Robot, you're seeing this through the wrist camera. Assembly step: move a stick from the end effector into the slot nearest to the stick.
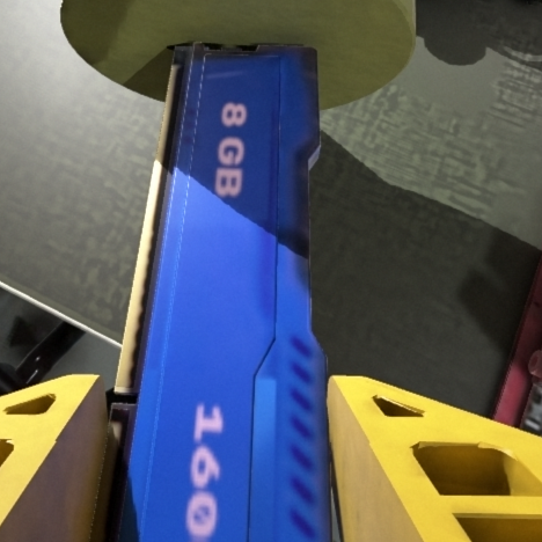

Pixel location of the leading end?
(244, 50)
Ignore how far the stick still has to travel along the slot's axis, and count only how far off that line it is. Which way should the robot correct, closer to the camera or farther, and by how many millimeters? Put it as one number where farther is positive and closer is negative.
+6 mm
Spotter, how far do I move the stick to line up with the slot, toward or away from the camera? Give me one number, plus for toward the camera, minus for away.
-6 mm
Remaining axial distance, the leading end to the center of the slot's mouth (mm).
3 mm
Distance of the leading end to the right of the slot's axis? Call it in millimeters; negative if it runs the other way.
2
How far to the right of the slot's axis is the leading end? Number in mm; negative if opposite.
2
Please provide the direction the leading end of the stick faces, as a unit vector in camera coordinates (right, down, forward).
[0.08, -0.78, 0.62]
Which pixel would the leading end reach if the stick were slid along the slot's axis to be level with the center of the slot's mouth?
(245, 41)
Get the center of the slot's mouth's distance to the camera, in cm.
15.0 cm
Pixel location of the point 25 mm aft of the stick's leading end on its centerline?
(238, 134)
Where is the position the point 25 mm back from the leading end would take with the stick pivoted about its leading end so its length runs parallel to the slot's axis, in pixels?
(235, 150)
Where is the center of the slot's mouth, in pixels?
(234, 51)
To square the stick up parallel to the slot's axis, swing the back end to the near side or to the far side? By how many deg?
far side, 18 deg
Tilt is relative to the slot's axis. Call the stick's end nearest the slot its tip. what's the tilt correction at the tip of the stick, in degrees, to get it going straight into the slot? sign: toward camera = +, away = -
+18°
